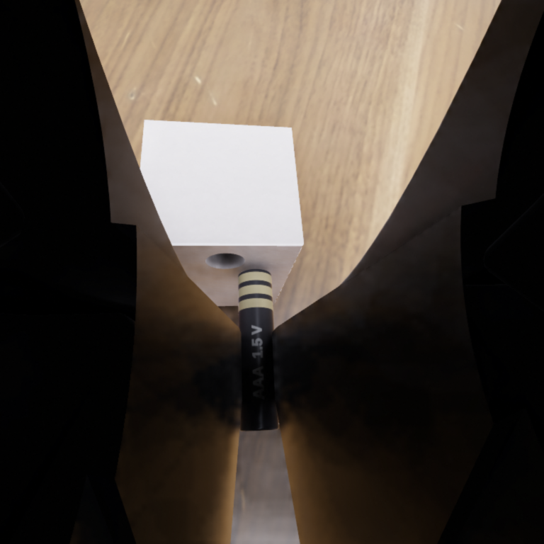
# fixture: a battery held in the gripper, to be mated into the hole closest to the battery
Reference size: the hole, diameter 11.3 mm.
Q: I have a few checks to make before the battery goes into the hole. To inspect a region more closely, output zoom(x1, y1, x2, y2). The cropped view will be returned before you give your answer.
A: zoom(150, 220, 320, 390)
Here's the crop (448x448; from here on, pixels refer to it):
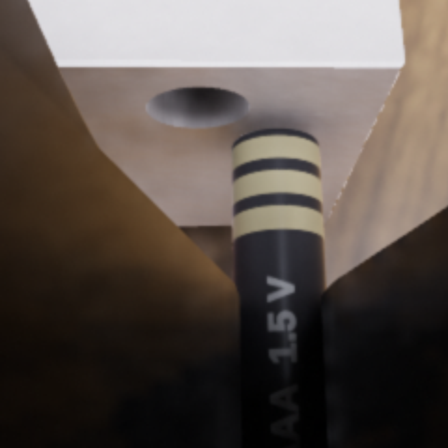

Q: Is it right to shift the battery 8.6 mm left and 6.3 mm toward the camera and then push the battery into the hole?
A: Yes. It's already straight, so go ahead.
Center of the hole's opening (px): (198, 108)
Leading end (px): (275, 136)
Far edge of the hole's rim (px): (200, 128)
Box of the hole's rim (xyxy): [145, 86, 249, 128]
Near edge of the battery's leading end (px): (276, 118)
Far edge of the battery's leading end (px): (274, 152)
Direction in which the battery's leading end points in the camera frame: [-0.05, -0.92, 0.39]
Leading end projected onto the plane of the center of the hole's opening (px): (274, 127)
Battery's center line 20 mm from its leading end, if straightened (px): (283, 307)
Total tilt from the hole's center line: 2°
